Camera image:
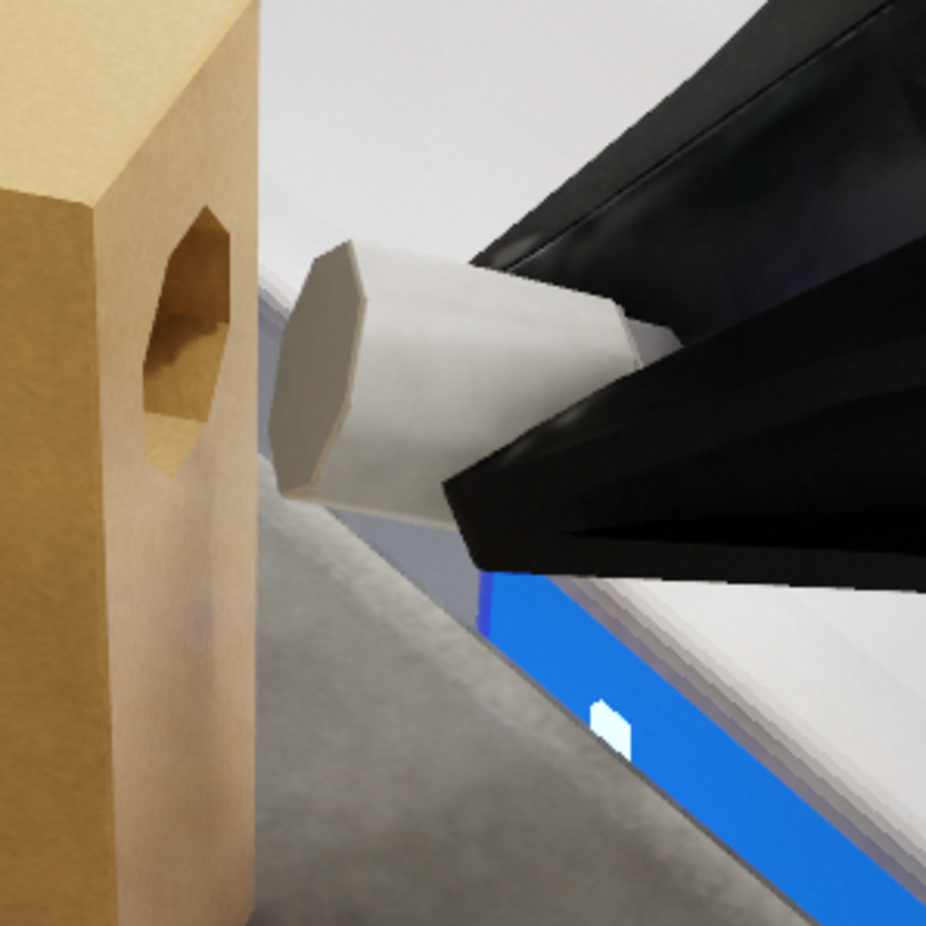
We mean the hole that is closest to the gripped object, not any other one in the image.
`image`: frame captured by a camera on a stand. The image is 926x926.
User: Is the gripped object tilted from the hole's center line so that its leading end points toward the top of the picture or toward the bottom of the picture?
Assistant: up

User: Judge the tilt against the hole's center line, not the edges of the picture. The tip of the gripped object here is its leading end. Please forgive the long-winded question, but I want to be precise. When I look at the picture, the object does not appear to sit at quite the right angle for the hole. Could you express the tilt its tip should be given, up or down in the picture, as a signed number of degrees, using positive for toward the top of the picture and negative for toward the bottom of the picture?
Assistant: -1.8°

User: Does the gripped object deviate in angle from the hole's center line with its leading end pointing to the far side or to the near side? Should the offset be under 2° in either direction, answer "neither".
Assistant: near side

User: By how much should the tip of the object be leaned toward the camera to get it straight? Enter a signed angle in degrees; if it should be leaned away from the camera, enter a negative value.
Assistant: -29.9°
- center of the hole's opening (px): (188, 344)
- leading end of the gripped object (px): (311, 367)
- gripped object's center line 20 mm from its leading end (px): (520, 413)
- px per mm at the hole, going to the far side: 3.2
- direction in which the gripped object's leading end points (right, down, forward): [-0.86, -0.18, -0.48]
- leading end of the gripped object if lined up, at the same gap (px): (312, 367)
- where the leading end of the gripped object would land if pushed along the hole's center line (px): (187, 344)
